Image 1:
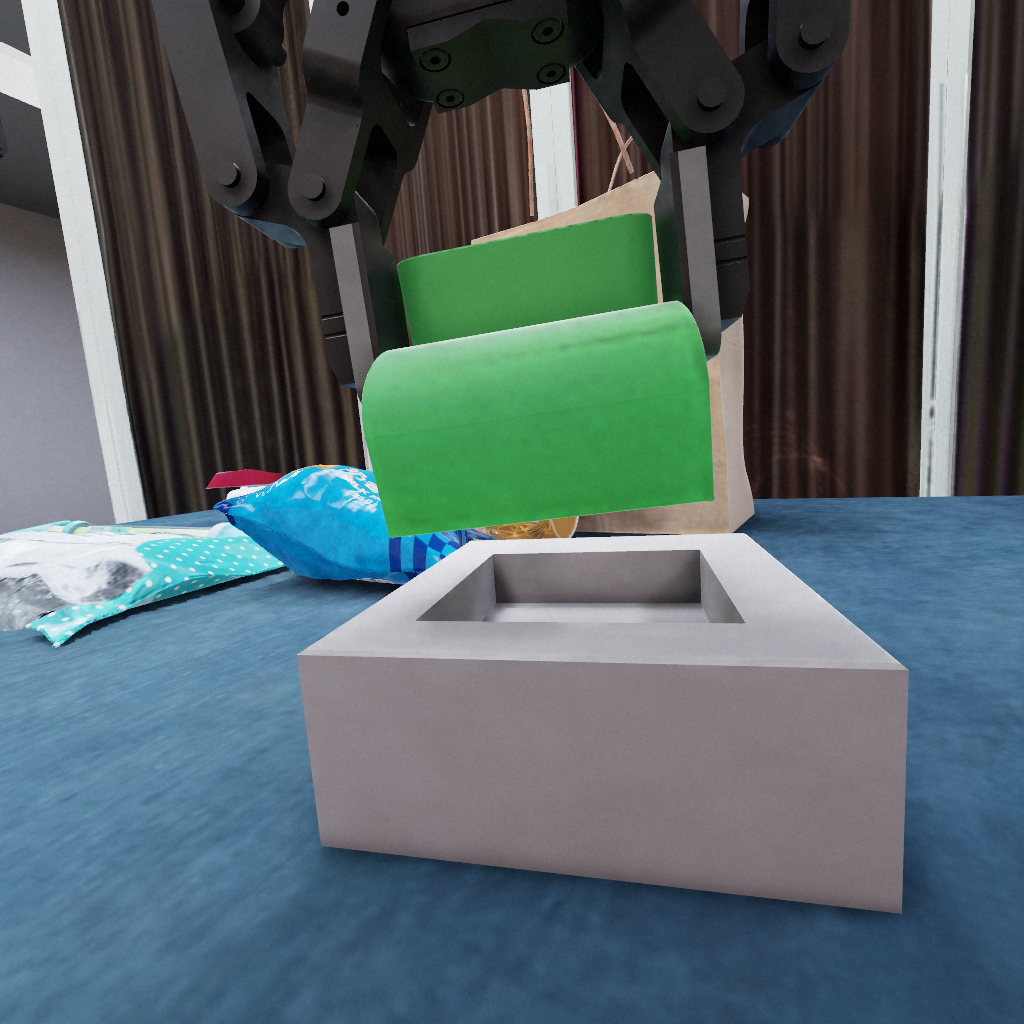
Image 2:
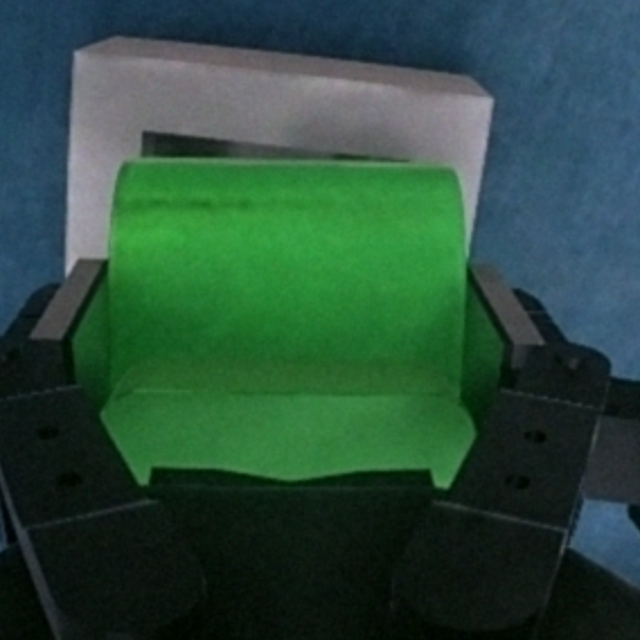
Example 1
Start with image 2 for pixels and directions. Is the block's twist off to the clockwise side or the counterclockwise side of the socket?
counterclockwise

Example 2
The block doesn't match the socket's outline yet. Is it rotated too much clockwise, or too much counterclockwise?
It's rotated too much counterclockwise.

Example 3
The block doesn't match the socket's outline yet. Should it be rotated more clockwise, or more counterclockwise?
It should be rotated more clockwise.

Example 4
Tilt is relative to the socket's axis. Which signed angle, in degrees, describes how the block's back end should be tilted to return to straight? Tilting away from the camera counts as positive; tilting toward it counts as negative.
+11°

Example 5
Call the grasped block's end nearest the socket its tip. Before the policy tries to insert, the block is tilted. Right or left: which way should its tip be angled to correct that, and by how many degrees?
Right, 2 degrees

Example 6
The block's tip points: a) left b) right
a

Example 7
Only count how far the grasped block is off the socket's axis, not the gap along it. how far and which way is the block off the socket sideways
5.9 mm right

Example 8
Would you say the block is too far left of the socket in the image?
No

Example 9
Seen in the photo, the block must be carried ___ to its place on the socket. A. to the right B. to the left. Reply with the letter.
B

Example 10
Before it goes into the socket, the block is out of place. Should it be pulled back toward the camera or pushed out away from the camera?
Pushed out

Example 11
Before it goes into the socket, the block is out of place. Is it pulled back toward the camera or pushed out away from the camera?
Pulled back

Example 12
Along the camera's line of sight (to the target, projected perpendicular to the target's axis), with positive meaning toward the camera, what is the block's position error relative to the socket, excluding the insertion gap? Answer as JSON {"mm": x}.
{"mm": 4.5}
